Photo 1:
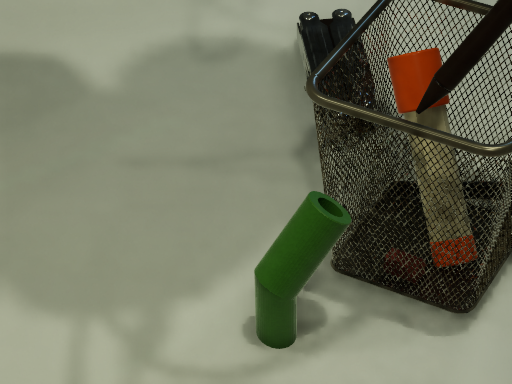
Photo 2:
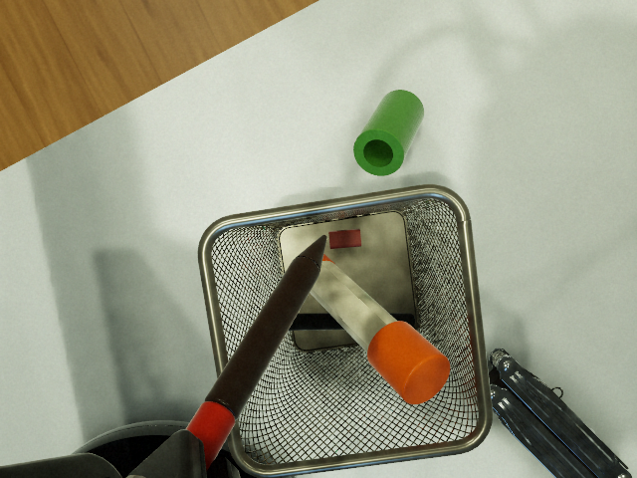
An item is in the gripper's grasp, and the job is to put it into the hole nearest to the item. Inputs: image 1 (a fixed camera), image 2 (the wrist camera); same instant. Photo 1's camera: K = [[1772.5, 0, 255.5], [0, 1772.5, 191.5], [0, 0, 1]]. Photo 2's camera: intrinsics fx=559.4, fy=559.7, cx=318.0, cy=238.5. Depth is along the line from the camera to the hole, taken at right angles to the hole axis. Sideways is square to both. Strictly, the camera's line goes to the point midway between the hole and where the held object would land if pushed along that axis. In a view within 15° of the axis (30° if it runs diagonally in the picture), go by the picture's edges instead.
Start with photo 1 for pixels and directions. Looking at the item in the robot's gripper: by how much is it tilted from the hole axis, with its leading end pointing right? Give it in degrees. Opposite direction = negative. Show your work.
Leading end at x=417, y=112
50 mm back along its center line: x=495, y=23
If it were straight, that would be at x=486, y=17
The difference has a component of 10.0 px right
At about 2.43 px/mm, that's 10.0 / 2.43 = 4.1 mm
Its back end leans asin(4.1 / 50) = 5° that way, so its leading end points left
Final answer: -5
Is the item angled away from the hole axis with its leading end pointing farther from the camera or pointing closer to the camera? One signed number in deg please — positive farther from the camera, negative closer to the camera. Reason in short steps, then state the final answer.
If it were straight, the item would be seen about 74° from end-on
It's seen about 78° from end-on
Its back end leans 78 - 74 = 4° farther from the camera, so its leading end points closer to the camera
Final answer: -4
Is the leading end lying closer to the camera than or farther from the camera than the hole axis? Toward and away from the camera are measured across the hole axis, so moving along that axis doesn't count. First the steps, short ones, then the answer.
Photo 1: leading end at x=417, y=112, hole at x=330, y=207
Photo 2: leading end at x=324, y=236, hole at x=378, y=153
Let g be the gap along the axis, d the offset away from photo 1's camera, and s the offset to the right in photo 1
s ≈ 6.2 mm
In photo 1 it looks 53.7 mm out along the axis: 0.94 g + 0.34 d = 53.7
In photo 2 it looks -2.3 mm across the axis (right is positive): 0.7 d - 0.71 s = -2.3
Solving: g = 56.0 mm, d = 3.0 mm
Final answer: Farther
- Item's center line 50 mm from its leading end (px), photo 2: x=261, y=342
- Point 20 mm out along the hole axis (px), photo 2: x=365, y=176
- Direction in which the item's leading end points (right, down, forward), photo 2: [0.38, -0.63, 0.68]
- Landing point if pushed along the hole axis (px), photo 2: x=367, y=162
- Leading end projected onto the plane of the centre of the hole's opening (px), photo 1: x=343, y=213
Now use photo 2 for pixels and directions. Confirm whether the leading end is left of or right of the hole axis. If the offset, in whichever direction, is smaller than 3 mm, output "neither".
neither
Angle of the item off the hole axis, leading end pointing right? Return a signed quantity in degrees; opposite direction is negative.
1
